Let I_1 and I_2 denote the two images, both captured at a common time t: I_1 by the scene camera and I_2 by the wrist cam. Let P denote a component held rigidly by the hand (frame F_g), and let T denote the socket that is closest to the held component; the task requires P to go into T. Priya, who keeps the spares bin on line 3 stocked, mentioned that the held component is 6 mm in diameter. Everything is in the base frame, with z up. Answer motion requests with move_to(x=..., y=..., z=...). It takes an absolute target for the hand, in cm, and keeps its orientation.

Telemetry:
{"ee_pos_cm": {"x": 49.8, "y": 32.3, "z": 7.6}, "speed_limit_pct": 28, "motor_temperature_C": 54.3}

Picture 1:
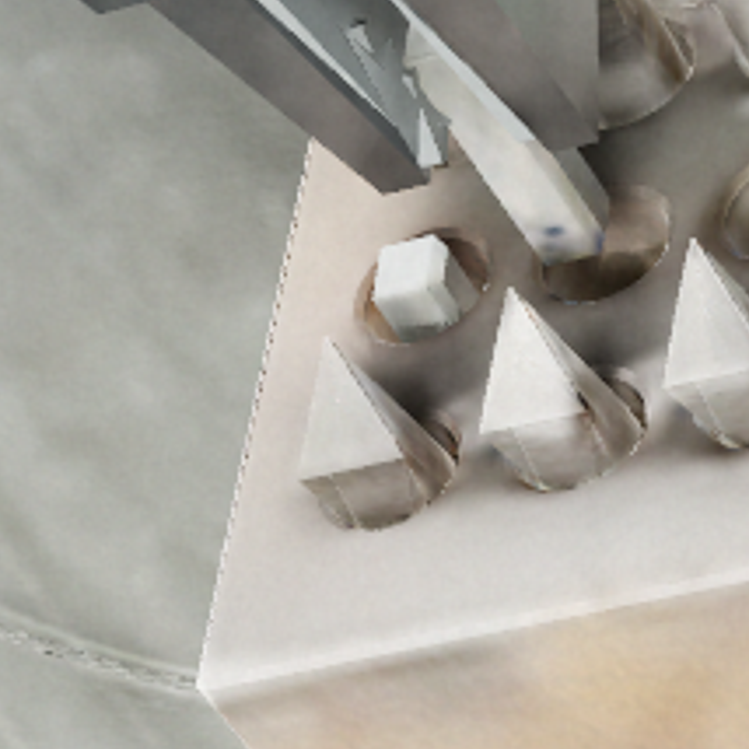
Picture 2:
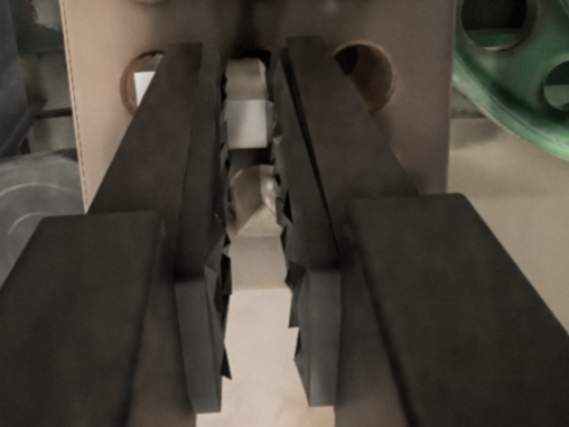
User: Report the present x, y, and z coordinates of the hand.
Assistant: {"x": 49.8, "y": 32.3, "z": 7.6}
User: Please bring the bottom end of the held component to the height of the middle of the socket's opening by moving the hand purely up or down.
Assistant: move_to(x=49.8, y=32.3, z=7.6)
